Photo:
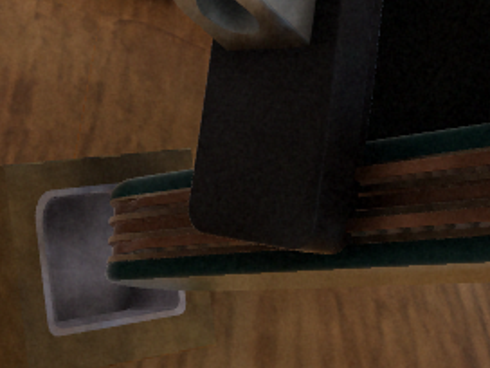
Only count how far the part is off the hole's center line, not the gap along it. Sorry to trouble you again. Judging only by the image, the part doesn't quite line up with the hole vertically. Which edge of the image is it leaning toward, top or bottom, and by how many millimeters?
Top, 2.1 mm
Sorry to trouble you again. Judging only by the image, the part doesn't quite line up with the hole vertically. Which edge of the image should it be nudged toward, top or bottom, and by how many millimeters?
Bottom, 2.1 mm
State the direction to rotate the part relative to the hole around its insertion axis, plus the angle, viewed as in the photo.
counterclockwise, 12°
